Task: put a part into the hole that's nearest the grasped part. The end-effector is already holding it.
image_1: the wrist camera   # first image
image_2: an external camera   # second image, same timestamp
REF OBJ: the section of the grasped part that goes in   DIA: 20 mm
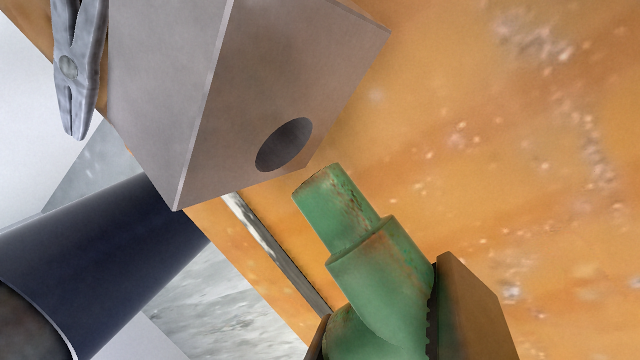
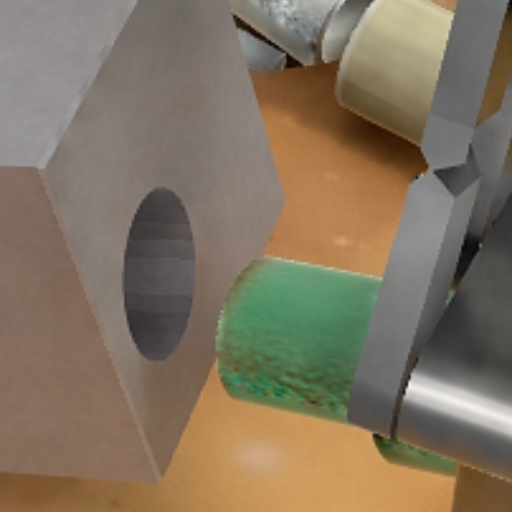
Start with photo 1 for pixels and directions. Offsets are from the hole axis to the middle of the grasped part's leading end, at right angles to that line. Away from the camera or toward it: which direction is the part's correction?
Toward the camera.

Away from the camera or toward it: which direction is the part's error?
Away from the camera.

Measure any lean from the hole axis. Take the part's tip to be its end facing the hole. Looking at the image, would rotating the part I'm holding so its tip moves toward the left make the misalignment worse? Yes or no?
No

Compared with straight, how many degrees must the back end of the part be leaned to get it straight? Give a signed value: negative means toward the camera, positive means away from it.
-6.3°

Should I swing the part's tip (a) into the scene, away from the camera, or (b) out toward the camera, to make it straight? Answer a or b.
a

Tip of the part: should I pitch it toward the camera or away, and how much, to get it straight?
Away, 6.3°
